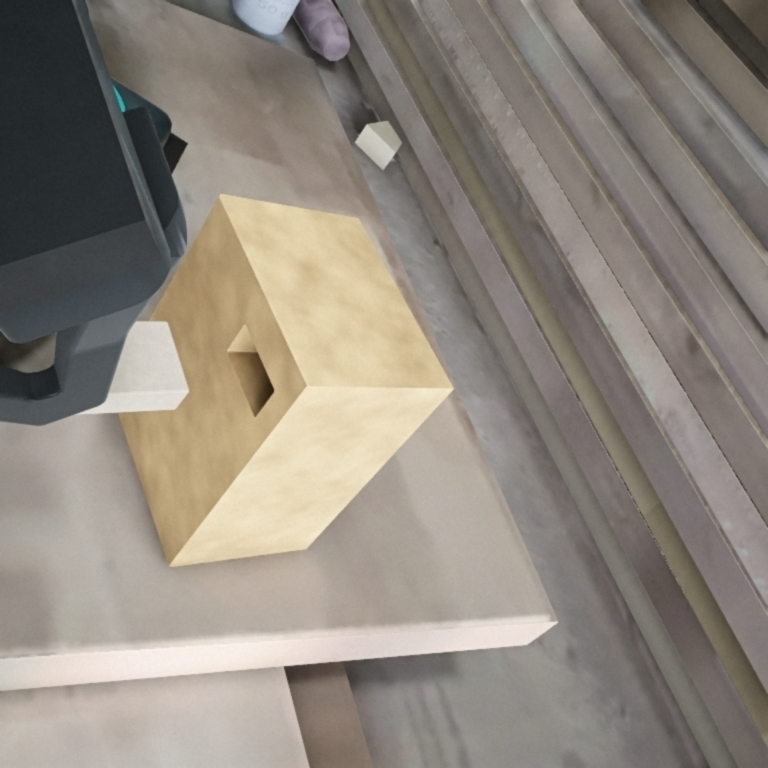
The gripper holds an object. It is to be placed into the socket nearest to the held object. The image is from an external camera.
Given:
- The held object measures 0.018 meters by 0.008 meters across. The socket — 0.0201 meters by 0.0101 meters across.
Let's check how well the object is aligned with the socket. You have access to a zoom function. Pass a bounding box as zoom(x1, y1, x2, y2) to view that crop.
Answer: zoom(0, 180, 420, 600)
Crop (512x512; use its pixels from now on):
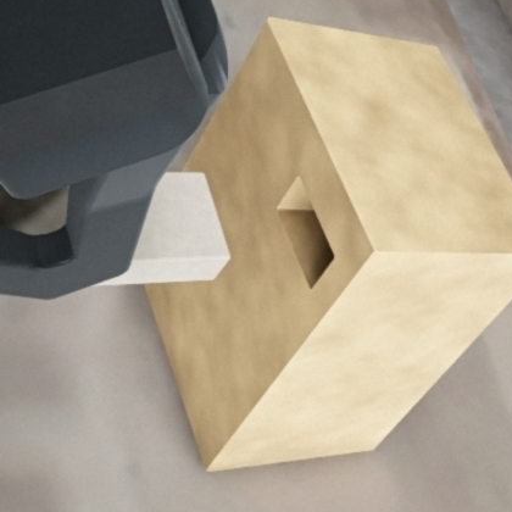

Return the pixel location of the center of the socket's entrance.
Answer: (304, 231)

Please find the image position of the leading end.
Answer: (209, 225)

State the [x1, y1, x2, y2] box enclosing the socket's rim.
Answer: [276, 174, 335, 290]

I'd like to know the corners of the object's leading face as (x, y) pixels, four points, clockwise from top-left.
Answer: (204, 171), (232, 257), (214, 280), (188, 195)

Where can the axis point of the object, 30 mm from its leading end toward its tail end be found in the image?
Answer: (38, 228)

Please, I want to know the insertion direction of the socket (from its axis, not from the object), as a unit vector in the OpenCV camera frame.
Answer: [0.75, 0.01, 0.66]

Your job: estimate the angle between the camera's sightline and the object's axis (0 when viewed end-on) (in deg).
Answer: 63 degrees

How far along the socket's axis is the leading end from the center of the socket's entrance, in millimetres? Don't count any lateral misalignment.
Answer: 19.7 mm

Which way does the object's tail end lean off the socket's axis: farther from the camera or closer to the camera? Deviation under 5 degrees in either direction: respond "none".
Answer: none

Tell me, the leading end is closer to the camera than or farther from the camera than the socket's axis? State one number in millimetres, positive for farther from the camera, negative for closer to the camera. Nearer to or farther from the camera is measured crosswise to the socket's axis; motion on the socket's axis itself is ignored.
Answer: +0.6

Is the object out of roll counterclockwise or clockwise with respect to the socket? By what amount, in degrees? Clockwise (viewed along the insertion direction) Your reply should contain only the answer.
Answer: Clockwise, 7 degrees

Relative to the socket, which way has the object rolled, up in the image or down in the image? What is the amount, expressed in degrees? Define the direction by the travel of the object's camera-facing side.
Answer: Down, 7 degrees

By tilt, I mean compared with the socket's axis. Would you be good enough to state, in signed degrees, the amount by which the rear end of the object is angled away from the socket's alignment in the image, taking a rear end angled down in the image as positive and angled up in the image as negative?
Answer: +3°

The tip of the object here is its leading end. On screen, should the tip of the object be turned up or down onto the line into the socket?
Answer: down

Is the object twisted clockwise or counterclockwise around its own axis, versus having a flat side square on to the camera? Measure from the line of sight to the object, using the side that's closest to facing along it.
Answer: Counterclockwise

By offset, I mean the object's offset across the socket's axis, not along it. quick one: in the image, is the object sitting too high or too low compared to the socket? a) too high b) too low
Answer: a
